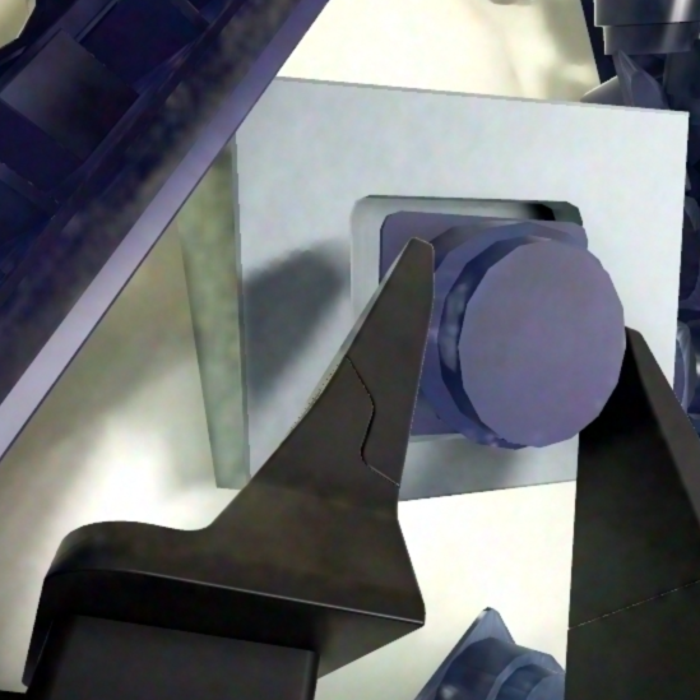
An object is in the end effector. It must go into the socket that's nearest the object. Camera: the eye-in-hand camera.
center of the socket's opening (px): (472, 321)
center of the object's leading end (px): (482, 325)
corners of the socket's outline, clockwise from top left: (349, 193), (583, 201), (575, 428), (353, 447)
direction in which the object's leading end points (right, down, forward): [-0.37, -0.15, 0.92]

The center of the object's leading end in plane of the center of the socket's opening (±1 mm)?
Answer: yes
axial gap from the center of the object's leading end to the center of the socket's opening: 1 mm
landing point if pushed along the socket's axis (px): (481, 325)

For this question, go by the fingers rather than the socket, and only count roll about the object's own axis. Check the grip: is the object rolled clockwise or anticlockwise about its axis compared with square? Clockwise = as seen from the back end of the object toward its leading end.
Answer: anticlockwise

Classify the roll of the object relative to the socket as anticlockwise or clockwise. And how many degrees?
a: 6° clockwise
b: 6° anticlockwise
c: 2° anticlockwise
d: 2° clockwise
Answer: d

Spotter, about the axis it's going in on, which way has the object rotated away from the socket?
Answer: Clockwise

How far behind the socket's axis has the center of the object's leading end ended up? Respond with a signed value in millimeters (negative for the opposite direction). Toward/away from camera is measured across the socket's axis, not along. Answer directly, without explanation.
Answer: +2

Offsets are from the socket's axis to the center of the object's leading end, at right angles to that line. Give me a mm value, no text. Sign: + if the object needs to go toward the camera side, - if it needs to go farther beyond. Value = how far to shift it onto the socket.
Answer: 2
